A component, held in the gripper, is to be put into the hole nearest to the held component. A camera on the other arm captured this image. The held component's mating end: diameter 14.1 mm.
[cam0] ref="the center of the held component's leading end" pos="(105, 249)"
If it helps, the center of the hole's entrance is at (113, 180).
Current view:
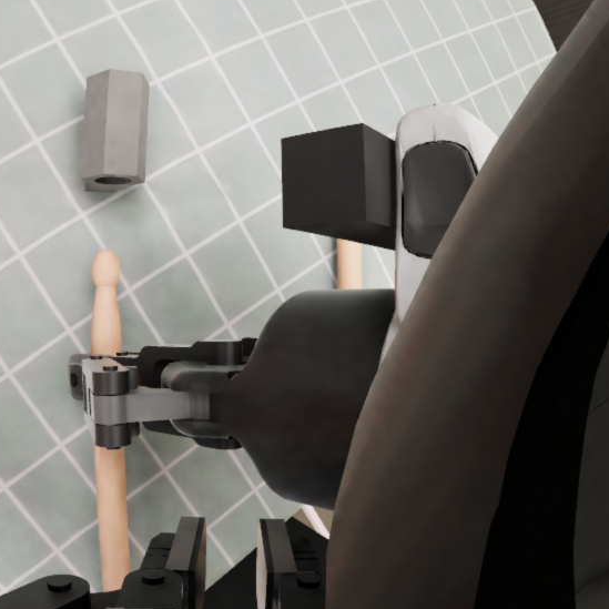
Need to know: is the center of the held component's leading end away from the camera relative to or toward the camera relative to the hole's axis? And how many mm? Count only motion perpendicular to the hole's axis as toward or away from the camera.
Unclear from this view: probably between 2 mm toward and 10 mm away. I'd look again from closer, or from another side.
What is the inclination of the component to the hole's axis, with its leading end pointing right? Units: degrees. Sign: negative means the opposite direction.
-1
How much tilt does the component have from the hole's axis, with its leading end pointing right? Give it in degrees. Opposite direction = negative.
-1
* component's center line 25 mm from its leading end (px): (105, 300)
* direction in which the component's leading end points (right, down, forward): [0.01, -0.99, -0.17]
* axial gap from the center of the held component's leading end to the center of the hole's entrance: 34 mm
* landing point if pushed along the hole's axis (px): (108, 181)
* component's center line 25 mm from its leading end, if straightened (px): (104, 301)
